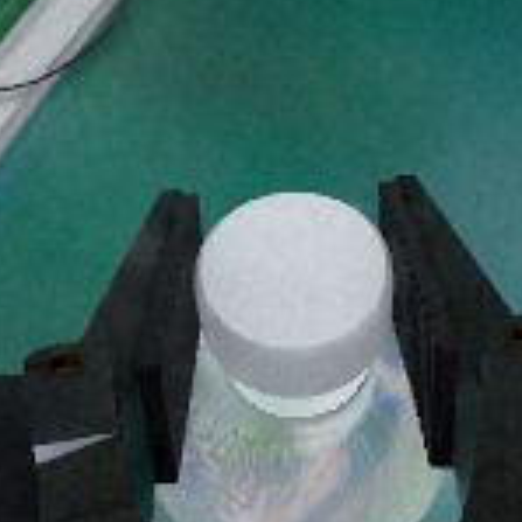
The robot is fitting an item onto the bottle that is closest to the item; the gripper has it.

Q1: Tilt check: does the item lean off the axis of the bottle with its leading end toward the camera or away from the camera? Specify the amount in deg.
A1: 8.6° toward

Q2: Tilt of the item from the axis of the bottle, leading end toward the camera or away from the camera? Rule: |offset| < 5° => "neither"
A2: toward
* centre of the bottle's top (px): [297, 346]
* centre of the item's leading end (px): [295, 314]
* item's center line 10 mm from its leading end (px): [294, 287]
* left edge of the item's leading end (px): [201, 322]
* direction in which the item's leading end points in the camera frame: [0.07, 0.63, 0.77]
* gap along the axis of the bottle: 14 mm
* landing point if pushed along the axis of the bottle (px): [298, 338]
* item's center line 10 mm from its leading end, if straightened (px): [293, 294]
